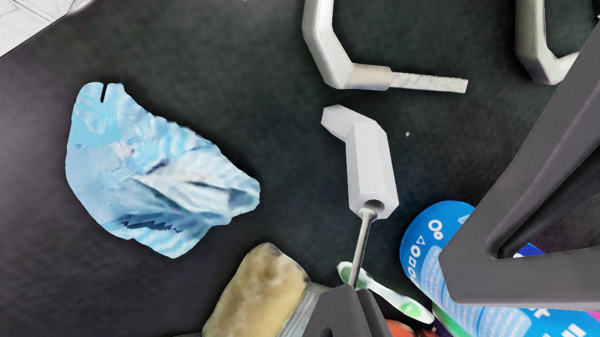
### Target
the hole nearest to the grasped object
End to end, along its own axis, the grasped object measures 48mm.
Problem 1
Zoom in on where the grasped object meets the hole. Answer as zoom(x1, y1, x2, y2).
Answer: zoom(310, 160, 440, 290)
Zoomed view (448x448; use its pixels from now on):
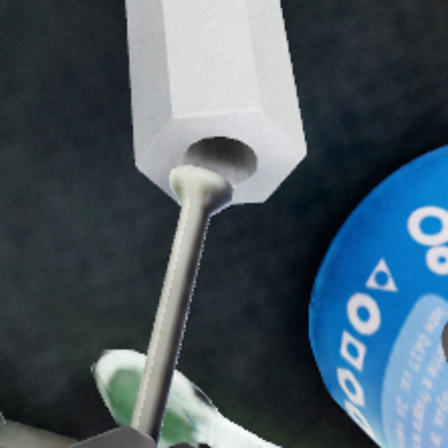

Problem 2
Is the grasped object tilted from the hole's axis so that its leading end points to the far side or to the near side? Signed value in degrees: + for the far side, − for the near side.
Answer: -16

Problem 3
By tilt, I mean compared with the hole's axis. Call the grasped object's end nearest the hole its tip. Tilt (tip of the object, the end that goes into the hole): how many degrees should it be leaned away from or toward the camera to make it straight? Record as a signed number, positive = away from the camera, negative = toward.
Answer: 16°

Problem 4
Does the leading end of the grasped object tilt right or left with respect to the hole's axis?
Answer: right

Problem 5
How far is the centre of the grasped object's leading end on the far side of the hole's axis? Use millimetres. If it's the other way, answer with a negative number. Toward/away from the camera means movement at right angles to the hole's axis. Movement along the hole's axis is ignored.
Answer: 0.1

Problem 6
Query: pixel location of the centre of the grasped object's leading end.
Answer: [203, 180]

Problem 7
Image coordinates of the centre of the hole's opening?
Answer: [220, 161]

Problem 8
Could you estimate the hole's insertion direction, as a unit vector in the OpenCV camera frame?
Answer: [0.05, -0.71, 0.70]

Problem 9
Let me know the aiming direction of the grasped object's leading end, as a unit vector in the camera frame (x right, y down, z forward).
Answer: [0.32, -0.86, 0.40]

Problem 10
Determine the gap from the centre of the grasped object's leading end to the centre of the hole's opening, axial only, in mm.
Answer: 2.4 mm

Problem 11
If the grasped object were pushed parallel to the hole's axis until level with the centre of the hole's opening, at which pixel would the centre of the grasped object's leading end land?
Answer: [201, 163]
